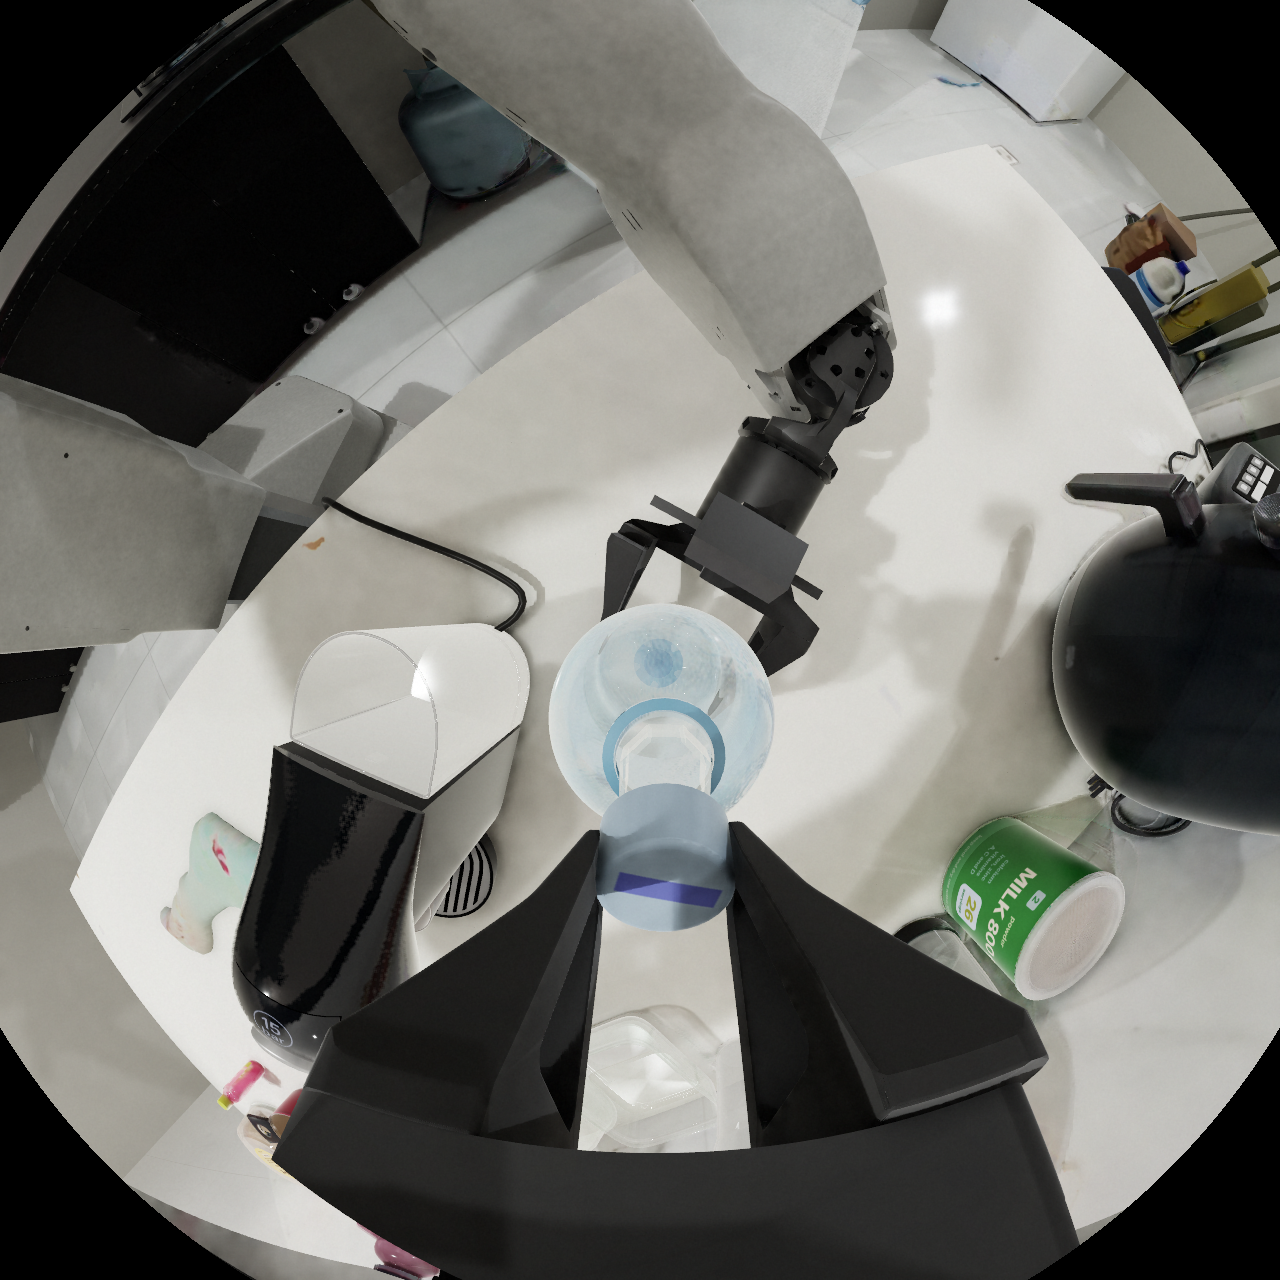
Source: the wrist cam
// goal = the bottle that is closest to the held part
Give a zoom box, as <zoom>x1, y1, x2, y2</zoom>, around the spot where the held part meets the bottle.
<zoom>500, 640, 790, 930</zoom>
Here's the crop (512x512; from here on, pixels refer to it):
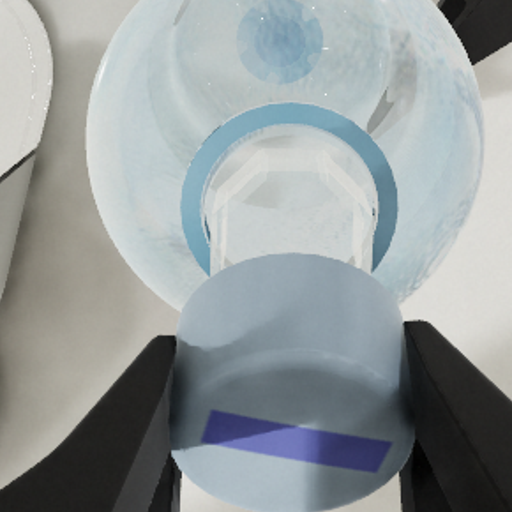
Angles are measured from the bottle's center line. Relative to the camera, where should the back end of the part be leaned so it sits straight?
Toward the camera
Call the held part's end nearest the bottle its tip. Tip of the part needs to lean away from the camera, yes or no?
Yes
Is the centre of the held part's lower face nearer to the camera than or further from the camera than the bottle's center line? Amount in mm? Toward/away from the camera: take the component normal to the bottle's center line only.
further, 10 mm
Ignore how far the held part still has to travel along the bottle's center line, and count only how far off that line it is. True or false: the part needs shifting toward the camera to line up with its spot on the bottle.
True
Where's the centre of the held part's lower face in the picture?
(290, 343)
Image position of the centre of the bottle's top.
(291, 249)
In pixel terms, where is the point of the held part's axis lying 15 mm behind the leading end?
(291, 430)
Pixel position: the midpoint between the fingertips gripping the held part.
(289, 368)
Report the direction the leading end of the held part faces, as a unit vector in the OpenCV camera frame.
[0.03, -0.35, 0.94]
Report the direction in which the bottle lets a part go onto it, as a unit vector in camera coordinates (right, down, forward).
[0.03, -0.05, 1.00]
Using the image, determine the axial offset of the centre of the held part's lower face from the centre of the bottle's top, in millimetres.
9 mm
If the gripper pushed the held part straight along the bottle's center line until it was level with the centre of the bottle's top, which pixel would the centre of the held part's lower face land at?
(289, 316)
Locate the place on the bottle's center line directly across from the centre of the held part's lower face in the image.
(292, 272)
